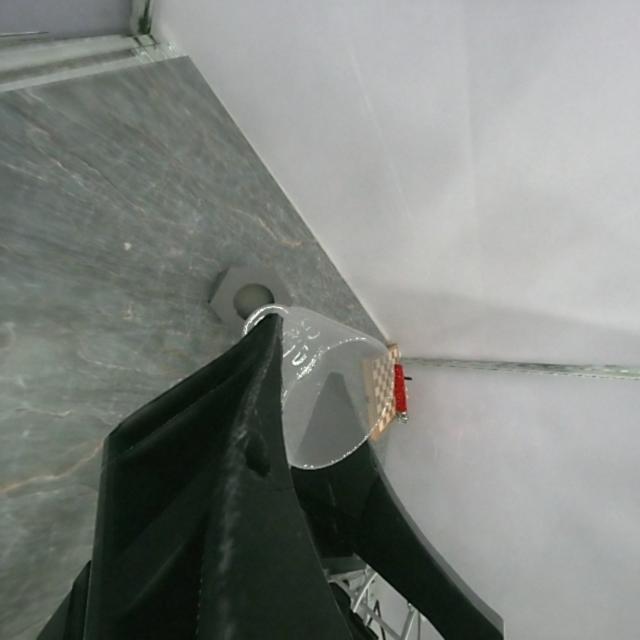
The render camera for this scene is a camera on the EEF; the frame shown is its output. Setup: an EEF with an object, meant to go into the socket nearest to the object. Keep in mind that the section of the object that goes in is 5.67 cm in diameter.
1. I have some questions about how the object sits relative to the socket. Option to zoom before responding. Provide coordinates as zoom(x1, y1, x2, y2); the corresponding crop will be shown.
zoom(170, 220, 420, 470)
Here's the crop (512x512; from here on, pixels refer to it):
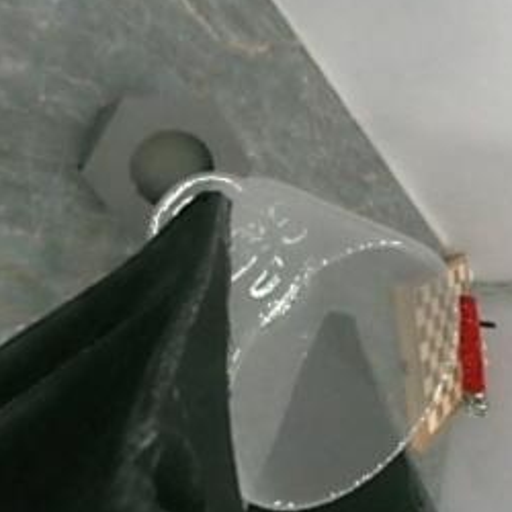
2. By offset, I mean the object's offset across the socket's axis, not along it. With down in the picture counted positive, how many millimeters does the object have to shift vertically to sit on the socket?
-5 mm
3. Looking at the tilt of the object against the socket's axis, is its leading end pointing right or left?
Left
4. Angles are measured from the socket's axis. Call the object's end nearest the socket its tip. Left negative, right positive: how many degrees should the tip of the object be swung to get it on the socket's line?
6°
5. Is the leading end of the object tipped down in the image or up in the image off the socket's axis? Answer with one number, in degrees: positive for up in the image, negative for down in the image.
-1
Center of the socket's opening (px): (173, 170)
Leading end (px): (211, 230)
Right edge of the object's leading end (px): (266, 220)
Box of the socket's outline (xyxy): [129, 129, 214, 209]
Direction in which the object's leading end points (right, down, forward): [-0.50, -0.24, 0.83]
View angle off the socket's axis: 12 degrees
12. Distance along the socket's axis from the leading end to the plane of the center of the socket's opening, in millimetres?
Hard to tell from nearly end-on: roughly 100 to 131 mm. A look from the side would settle it.
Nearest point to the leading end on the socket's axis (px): (202, 220)
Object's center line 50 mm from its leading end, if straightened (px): (238, 275)
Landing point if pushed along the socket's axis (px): (179, 177)
